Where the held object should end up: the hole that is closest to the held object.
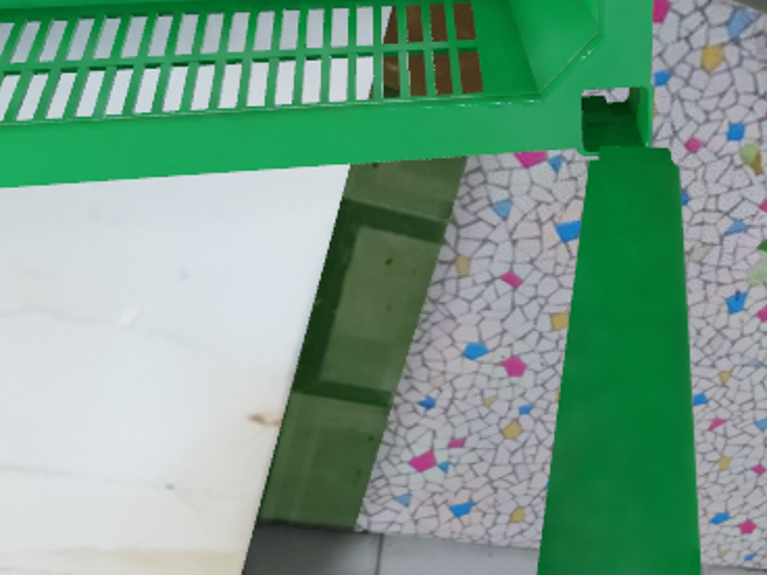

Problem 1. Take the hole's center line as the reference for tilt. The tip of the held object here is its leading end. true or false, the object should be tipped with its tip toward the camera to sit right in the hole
true
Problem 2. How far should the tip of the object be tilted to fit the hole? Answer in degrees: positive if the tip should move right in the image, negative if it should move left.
-9°
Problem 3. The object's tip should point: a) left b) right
a
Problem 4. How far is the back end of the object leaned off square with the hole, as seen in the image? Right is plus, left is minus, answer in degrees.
-9°
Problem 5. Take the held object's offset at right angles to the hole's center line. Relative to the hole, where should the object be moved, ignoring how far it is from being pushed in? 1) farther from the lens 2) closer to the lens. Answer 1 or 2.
2
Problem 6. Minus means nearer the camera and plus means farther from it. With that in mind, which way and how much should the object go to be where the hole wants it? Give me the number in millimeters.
-0.8 mm
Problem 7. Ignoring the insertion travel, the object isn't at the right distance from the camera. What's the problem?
It's too far from the camera.
